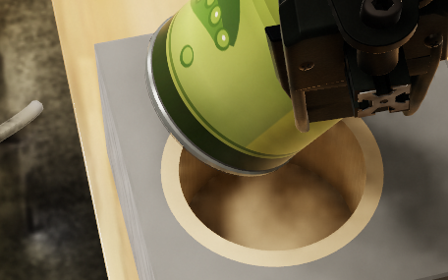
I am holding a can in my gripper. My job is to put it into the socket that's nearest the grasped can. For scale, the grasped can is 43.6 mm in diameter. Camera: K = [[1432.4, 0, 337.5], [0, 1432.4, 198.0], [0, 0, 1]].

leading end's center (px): (224, 94)
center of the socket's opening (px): (272, 169)
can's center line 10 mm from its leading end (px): (247, 73)
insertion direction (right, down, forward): [-0.07, 0.53, 0.85]
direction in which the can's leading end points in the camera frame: [-0.60, 0.42, 0.68]
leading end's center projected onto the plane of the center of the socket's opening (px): (224, 133)
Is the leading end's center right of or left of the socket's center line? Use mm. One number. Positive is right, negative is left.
-12.1
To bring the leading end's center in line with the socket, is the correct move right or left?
right
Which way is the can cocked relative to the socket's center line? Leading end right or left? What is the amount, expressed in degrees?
33° left
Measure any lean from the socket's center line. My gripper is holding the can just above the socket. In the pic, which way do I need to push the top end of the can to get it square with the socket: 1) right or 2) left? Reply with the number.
2
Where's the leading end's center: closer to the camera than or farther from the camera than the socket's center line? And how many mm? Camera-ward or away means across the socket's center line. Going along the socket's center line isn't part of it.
10.0 mm farther
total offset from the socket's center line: 15.7 mm
